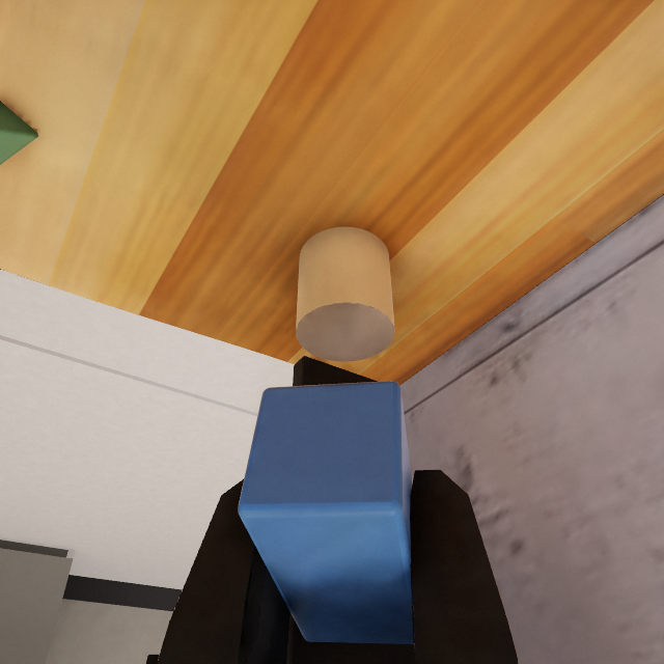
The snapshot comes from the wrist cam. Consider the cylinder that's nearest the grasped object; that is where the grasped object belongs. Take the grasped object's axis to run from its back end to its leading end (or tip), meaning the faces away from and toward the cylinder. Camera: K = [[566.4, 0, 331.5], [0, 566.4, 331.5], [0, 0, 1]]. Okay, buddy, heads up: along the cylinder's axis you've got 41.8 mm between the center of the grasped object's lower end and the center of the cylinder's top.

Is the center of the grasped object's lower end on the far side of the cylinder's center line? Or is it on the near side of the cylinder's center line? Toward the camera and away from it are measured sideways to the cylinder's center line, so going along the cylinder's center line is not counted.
Near side
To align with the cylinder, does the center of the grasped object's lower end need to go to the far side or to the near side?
Far side
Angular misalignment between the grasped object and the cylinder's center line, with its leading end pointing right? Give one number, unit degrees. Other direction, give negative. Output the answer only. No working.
4
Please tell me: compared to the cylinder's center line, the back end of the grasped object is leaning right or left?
Left
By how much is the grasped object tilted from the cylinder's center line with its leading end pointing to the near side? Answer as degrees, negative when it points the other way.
-11
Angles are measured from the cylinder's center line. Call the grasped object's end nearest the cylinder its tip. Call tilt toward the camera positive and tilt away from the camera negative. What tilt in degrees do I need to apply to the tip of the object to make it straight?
+11°
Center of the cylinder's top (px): (345, 334)
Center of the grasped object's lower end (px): (350, 467)
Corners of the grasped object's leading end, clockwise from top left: (262, 384), (400, 376), (418, 531), (314, 532)
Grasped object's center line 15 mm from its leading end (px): (346, 525)
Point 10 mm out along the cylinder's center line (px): (345, 363)
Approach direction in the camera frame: [0.00, -0.80, 0.60]
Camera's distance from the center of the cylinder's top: 16.2 cm
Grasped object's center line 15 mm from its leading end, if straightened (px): (351, 531)
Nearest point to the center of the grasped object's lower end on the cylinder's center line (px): (347, 473)
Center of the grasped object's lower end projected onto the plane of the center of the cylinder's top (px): (347, 327)
